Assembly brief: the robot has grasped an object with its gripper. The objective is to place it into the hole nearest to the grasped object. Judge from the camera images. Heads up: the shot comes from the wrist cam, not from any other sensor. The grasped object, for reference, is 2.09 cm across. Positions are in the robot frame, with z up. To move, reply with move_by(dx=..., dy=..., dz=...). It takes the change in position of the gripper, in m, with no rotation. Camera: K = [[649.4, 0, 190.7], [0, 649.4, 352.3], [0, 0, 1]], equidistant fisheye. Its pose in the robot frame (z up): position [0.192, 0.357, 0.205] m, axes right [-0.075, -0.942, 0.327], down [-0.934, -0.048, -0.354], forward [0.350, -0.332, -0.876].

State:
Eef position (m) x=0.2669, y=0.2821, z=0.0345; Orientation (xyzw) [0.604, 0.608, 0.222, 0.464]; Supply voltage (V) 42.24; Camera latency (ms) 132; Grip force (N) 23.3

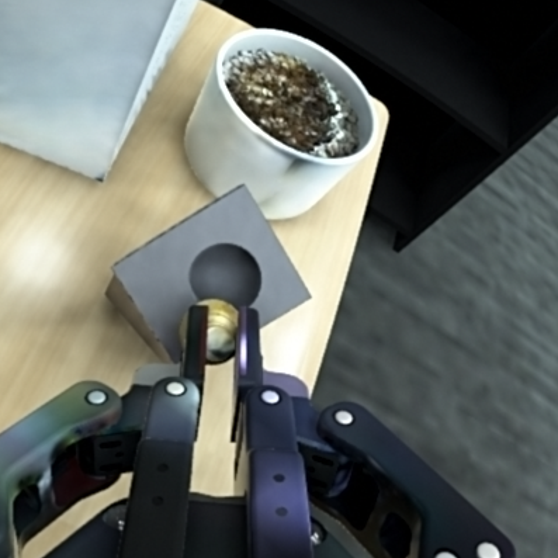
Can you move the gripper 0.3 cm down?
move_by(dx=0.0000, dy=0.0000, dz=-0.0030)
